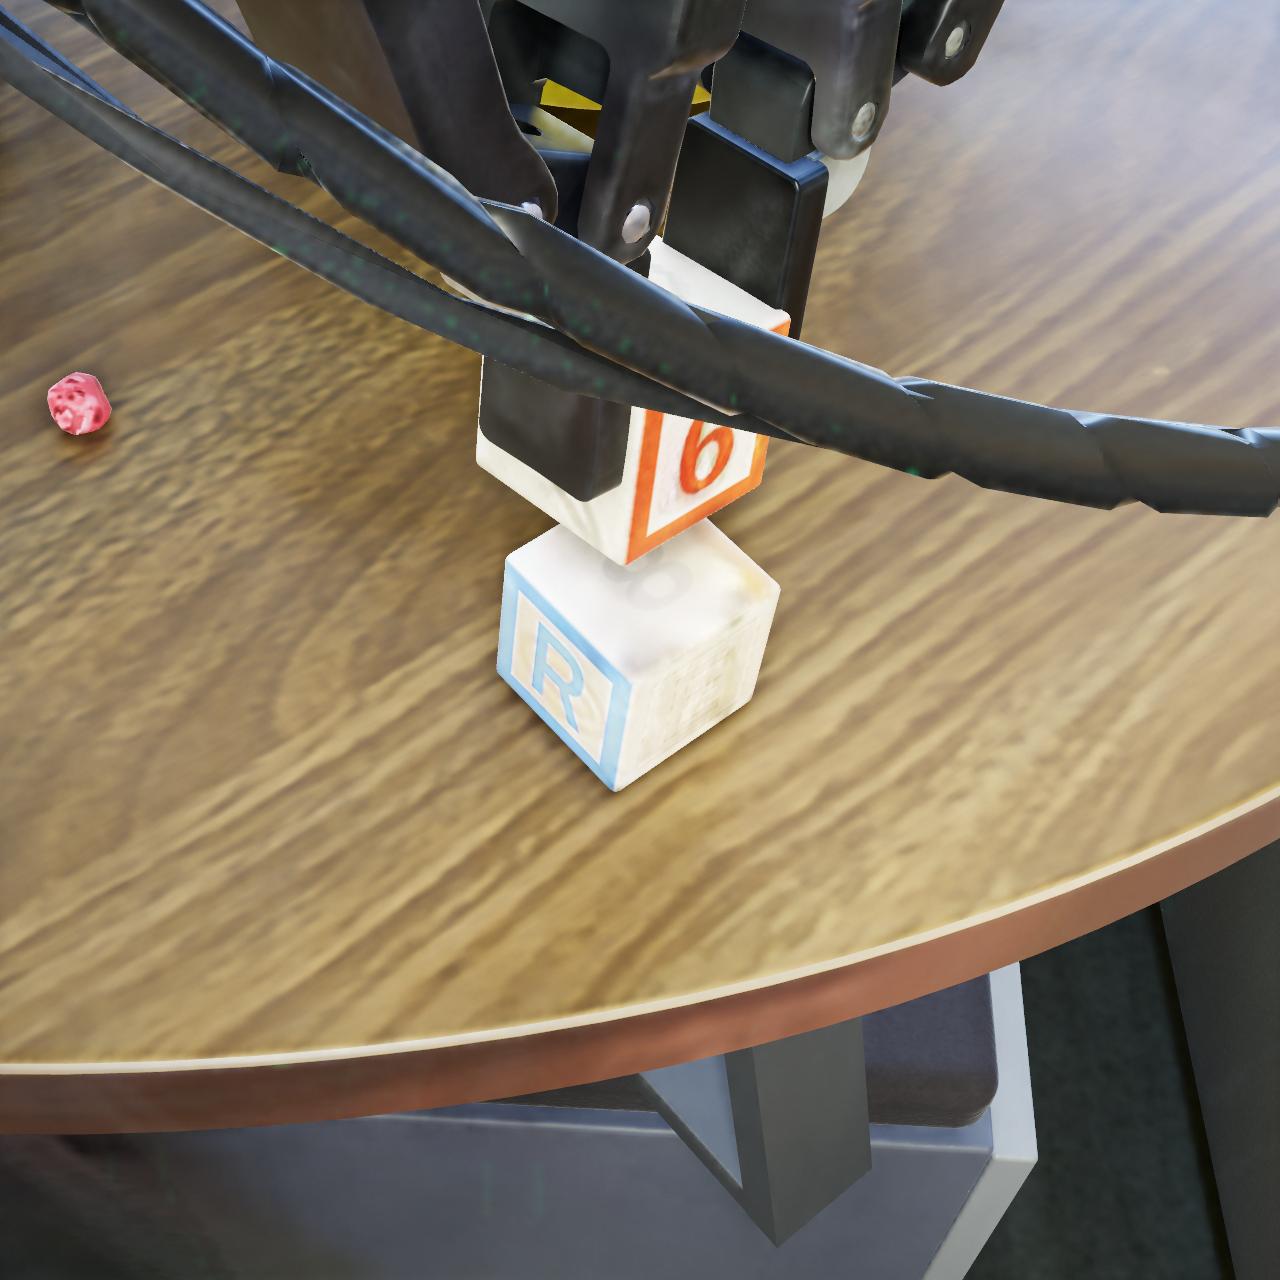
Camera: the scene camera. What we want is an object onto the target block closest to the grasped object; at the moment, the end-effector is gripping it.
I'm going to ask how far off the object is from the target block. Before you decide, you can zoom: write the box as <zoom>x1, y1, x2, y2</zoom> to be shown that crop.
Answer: <zoom>380, 210, 960, 790</zoom>
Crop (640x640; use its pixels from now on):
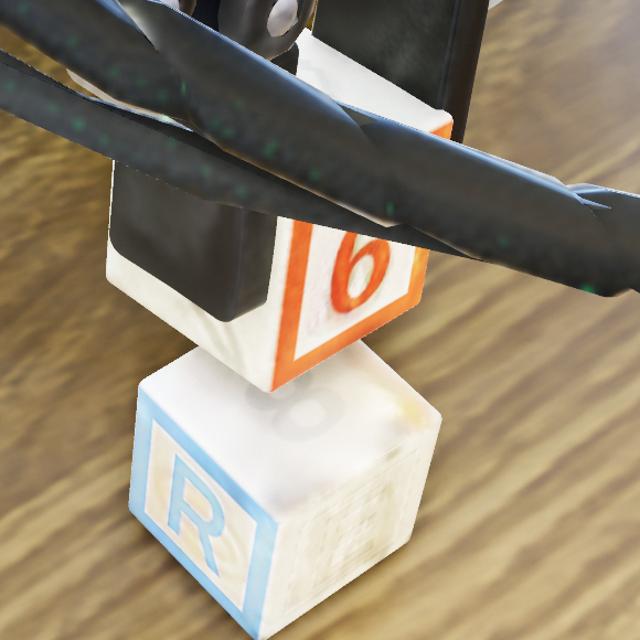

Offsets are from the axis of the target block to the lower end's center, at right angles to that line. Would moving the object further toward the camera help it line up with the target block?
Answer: Yes

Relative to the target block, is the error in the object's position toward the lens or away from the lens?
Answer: Away from the lens

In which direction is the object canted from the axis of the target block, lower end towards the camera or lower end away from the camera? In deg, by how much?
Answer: 11.3° towards

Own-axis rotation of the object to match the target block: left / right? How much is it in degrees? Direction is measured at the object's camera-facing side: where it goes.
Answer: 3.5° left

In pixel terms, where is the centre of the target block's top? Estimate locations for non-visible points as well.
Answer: (291, 397)

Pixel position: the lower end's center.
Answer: (263, 293)

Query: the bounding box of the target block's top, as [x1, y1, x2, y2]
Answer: [133, 279, 448, 525]

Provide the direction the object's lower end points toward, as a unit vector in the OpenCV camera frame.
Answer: [-0.11, 0.74, 0.67]

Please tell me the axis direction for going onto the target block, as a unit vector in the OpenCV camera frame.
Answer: [-0.09, 0.59, 0.80]

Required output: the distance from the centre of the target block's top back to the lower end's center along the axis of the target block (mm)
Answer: 6.5

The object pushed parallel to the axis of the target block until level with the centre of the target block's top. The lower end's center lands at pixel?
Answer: (259, 325)

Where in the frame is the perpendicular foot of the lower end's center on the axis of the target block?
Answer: (296, 365)
